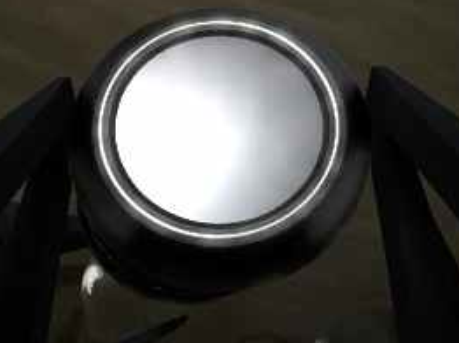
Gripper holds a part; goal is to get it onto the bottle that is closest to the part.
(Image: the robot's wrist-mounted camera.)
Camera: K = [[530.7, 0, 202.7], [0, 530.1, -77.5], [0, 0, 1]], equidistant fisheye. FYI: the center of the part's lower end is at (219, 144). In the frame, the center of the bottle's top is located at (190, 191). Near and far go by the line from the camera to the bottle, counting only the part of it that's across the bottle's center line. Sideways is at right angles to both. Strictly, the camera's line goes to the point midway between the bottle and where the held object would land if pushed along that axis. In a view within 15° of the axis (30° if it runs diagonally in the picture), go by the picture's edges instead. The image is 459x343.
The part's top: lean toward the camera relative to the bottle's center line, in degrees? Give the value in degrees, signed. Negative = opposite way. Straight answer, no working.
9.6
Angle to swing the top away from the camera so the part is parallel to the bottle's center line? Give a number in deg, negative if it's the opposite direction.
9.6
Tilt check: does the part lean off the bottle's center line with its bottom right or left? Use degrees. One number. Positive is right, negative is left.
10.2
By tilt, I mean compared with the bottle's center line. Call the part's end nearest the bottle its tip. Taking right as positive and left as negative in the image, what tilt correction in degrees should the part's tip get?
-10.2°
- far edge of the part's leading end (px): (275, 31)
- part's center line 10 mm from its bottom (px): (219, 126)
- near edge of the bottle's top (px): (134, 285)
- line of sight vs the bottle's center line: 21.9°
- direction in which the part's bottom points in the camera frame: [0.03, 0.70, 0.71]
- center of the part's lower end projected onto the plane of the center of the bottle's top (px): (192, 191)
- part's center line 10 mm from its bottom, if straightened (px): (231, 123)
